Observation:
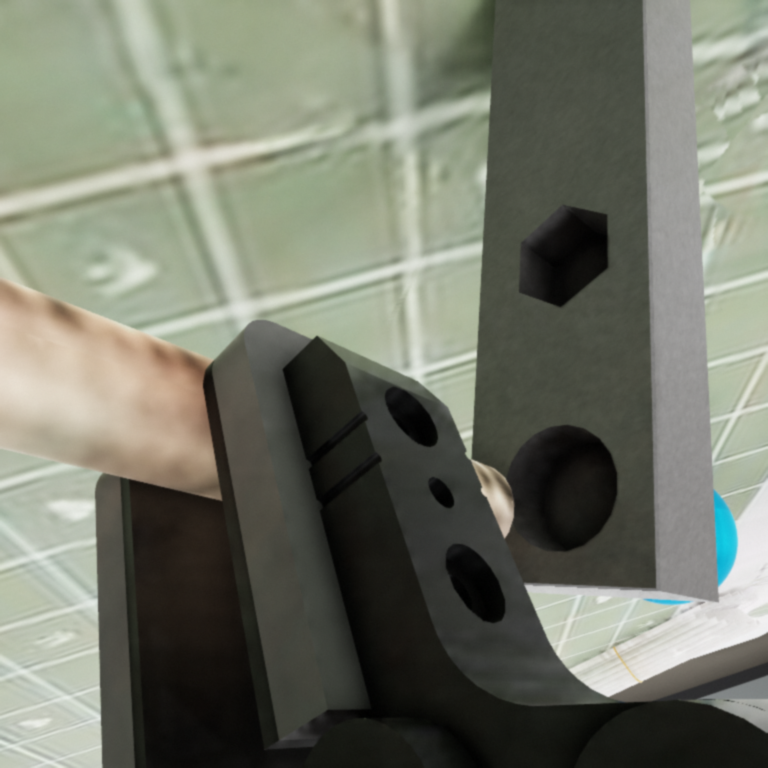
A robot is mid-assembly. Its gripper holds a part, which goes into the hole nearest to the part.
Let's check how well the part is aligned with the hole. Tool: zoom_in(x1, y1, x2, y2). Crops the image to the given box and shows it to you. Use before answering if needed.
zoom_in(310, 410, 640, 740)
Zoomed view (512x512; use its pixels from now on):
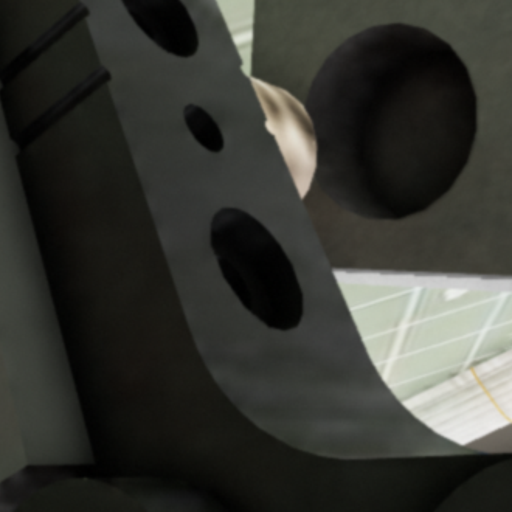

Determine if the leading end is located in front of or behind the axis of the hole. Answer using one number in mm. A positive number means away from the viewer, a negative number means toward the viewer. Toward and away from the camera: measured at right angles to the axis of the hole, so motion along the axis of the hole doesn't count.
+8.1

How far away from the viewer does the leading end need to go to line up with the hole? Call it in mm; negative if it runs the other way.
-8.1
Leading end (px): [260, 158]
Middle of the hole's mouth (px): [384, 119]
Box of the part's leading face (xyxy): [203, 87, 320, 231]
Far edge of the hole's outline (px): [305, 98]
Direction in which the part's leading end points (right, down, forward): [0.68, 0.30, 0.67]

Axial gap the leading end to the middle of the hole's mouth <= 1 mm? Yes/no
No
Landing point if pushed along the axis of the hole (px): [297, 167]
